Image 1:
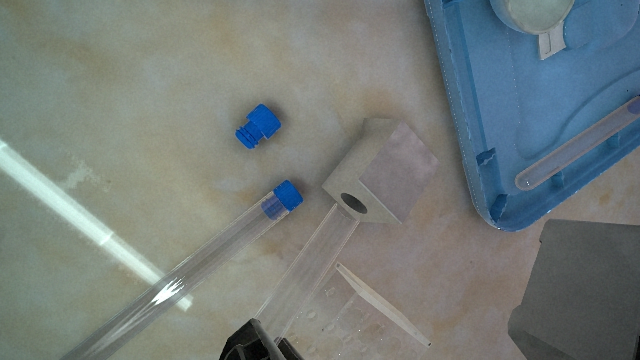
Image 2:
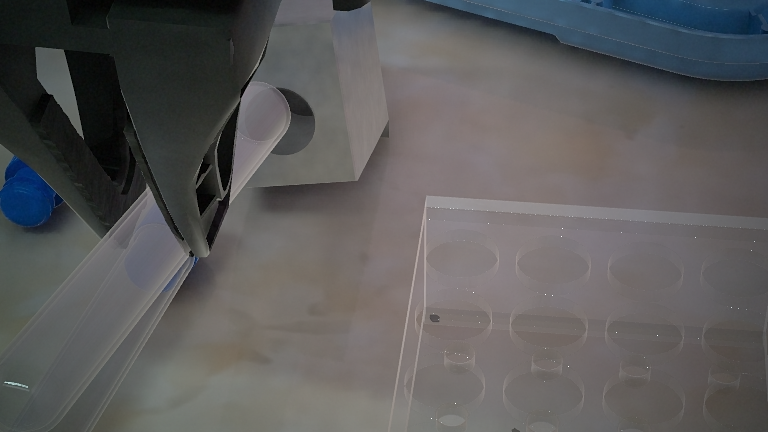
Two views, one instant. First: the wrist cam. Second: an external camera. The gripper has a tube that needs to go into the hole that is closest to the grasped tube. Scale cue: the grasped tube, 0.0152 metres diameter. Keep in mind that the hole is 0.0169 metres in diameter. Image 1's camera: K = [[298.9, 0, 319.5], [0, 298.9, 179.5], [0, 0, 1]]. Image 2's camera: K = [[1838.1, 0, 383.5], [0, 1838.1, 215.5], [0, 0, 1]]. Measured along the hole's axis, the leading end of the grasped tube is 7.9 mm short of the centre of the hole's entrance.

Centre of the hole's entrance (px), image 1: (353, 203)
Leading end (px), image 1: (347, 212)
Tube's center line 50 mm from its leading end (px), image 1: (286, 300)
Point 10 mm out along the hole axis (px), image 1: (343, 218)
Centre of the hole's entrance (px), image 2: (279, 121)
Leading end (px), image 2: (258, 113)
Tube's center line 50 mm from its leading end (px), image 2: (195, 188)
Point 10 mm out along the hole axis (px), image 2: (269, 137)
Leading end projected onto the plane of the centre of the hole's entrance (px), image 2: (266, 100)
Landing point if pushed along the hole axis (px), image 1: (356, 200)
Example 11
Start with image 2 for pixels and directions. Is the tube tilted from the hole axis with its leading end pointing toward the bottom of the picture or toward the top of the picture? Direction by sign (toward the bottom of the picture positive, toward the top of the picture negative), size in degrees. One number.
3
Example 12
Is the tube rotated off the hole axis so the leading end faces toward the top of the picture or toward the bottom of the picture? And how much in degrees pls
Down, 3°
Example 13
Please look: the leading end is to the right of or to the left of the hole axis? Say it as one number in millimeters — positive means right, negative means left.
-3.0
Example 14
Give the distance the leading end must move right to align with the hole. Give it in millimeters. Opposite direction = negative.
3.0
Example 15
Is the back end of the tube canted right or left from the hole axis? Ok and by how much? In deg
0°
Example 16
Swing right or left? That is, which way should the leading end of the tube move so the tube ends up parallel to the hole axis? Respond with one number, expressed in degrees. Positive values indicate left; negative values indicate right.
0
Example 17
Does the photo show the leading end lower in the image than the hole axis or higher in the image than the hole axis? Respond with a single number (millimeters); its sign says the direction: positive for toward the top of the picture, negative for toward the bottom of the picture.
4.9
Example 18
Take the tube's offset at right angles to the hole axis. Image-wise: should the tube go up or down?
Down
